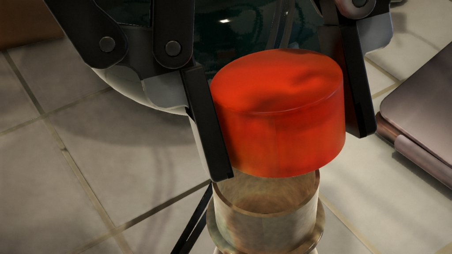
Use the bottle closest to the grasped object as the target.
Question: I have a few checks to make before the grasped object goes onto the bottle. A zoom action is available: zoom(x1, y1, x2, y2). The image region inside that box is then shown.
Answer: zoom(160, 4, 410, 254)
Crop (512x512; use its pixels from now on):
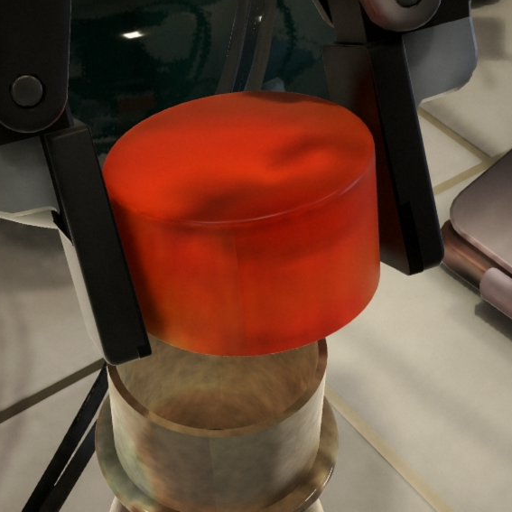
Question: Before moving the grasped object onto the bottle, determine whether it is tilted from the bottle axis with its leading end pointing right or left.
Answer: Right
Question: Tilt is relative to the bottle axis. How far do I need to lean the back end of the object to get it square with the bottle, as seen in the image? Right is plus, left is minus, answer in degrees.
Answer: 7°
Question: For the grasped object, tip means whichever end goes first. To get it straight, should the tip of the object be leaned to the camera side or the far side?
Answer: Lean it 11° to the far side.
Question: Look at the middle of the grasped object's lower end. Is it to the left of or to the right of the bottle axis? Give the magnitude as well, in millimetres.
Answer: 6 mm right
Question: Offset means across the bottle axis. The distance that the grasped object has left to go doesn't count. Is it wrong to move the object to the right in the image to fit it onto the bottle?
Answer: Yes
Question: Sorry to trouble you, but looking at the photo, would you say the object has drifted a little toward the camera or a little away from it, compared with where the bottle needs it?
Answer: away
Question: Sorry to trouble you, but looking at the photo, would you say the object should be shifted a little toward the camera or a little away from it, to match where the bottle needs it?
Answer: toward
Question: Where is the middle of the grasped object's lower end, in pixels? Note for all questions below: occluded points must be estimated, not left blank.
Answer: (250, 277)
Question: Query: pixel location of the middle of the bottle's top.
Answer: (215, 347)
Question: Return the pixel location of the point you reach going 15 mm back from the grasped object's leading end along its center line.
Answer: (241, 201)
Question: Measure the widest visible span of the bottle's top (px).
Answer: 222
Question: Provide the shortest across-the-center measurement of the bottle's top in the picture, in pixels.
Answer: 168
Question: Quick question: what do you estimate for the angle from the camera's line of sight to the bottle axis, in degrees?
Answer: 41
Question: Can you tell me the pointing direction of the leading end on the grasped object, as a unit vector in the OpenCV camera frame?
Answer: [0.15, 0.83, 0.54]
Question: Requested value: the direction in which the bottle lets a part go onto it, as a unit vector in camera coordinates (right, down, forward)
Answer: [0.05, 0.71, 0.70]
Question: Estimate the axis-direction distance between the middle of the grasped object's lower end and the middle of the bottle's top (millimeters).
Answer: 10
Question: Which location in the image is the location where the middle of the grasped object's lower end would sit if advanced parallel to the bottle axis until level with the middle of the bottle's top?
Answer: (249, 319)
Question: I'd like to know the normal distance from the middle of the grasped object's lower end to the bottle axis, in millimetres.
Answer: 9
